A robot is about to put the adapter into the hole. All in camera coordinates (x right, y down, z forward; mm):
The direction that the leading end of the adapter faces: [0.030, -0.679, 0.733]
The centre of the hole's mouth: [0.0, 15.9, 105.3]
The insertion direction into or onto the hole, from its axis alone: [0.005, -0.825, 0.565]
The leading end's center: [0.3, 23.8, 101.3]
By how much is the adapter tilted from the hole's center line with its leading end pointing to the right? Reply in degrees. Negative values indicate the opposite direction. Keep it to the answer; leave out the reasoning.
1

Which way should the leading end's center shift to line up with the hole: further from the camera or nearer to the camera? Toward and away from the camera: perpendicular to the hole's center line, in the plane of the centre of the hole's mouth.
nearer

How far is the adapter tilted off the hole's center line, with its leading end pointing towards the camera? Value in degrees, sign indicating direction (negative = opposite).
-13
